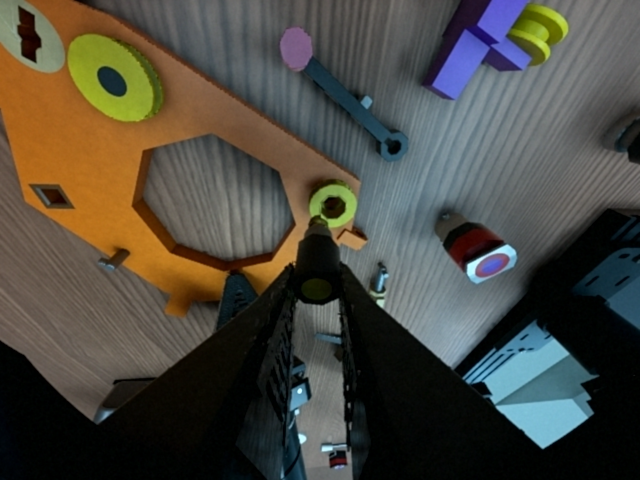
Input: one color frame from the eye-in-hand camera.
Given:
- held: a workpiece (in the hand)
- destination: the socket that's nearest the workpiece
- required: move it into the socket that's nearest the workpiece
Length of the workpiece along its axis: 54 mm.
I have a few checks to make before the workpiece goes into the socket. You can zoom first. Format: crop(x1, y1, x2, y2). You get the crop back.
crop(250, 150, 370, 270)
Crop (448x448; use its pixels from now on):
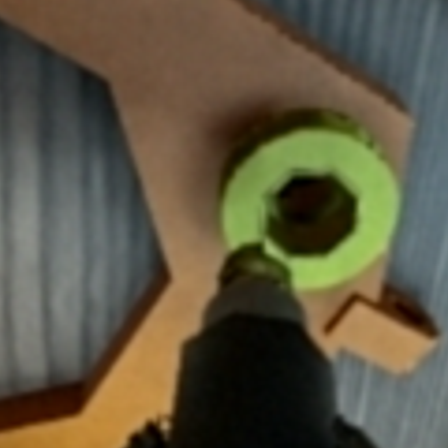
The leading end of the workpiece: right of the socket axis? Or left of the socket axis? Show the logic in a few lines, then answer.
Leading end at [255, 270], socket at [310, 216]
Gap along the axis ≈ 23.8 mm
Pushed straight in, it lands at [244, 203]
Its miss has a component of 61.1 px left
Scale that way ≈ 5.3 px/mm
Offset = 61.1 / 5.3 = 11.5 mm
Answer: Left
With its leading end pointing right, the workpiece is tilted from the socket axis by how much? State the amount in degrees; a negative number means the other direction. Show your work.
Leading end at [255, 270]
30 mm back along its center line: [252, 386]
If it were straight, that would be at [275, 387]
The difference has a component of 21.6 px left
At about 7.44 px/mm, that's 21.6 / 7.44 = 2.9 mm
Its rear end leans asin(2.9 / 30) = 6° that way, so its leading end points right
Answer: 6
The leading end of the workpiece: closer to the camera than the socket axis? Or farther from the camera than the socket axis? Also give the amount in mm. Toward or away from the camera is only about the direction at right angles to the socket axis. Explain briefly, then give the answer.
Leading end at [255, 270], socket at [310, 216]
Gap along the axis ≈ 23.8 mm
Pushed straight in, it lands at [244, 203]
Its miss has a component of 28.3 px closer to the camera
Scale that way ≈ 4.71 px/mm
Offset = 28.3 / 4.71 = 6.0 mm
Answer: 6.0 mm closer
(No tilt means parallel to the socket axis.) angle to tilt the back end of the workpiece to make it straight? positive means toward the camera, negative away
-2°
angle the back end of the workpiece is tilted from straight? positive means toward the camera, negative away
+2°
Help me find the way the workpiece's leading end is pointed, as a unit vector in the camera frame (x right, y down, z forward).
[0.01, -0.58, 0.81]
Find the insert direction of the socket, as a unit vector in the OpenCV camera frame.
[-0.09, -0.59, 0.80]
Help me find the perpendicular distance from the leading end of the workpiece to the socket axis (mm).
13.0
